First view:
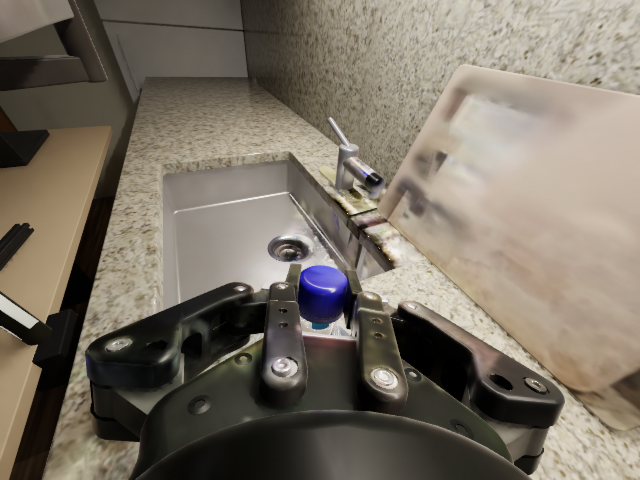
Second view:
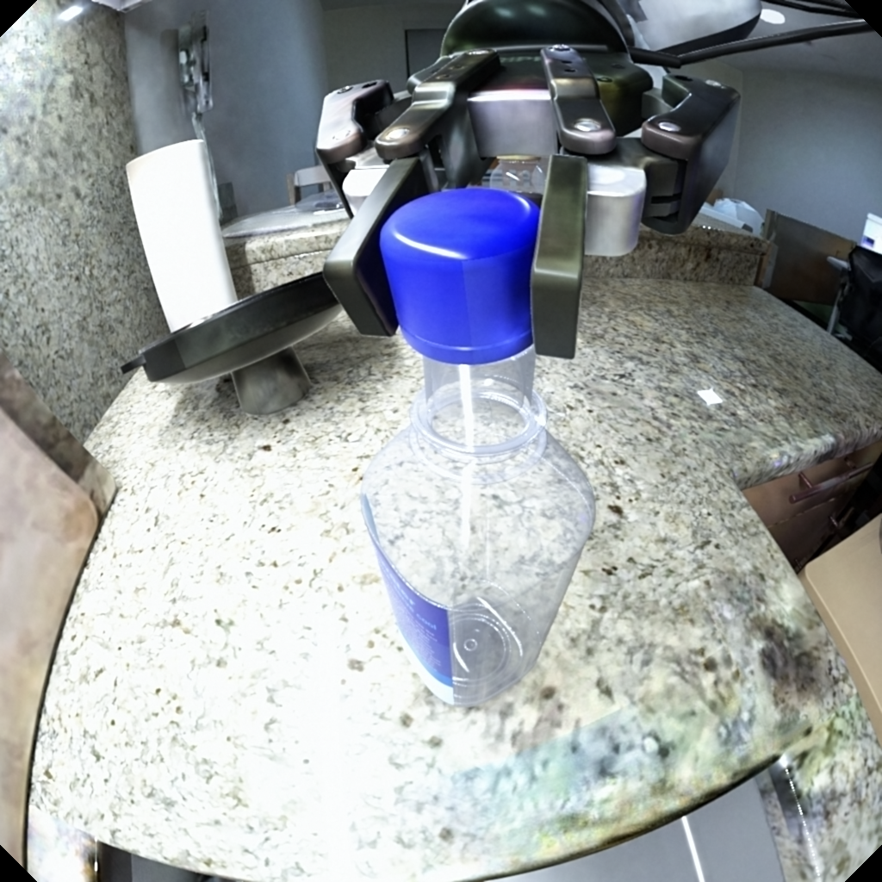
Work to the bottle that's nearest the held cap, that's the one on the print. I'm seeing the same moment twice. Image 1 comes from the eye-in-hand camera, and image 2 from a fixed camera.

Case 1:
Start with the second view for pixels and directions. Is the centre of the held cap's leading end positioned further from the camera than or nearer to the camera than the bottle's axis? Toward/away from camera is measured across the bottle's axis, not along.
nearer
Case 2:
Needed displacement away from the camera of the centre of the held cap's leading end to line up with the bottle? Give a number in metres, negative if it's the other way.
0.0015
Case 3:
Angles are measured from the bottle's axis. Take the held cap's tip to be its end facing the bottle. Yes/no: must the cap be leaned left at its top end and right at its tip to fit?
no
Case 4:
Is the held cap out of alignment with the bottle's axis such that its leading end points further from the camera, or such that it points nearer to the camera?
further
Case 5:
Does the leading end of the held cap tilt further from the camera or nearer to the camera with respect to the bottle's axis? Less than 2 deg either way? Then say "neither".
further
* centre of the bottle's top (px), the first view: (318, 314)
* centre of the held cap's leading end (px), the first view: (320, 306)
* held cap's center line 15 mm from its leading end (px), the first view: (322, 287)
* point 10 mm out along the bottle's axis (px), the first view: (319, 305)
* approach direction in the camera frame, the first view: [-0.07, 0.75, 0.66]
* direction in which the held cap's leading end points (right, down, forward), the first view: [-0.09, 0.90, 0.43]
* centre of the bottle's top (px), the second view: (479, 337)
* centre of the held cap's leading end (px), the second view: (473, 314)
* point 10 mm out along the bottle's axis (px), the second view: (479, 294)
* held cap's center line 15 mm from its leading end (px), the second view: (466, 252)
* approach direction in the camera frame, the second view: [0.04, 0.76, 0.65]
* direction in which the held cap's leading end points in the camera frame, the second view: [0.14, 0.57, 0.81]
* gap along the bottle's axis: 0.0060 m
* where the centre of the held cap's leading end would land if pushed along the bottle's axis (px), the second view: (473, 339)
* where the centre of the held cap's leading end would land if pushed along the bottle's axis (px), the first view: (319, 311)
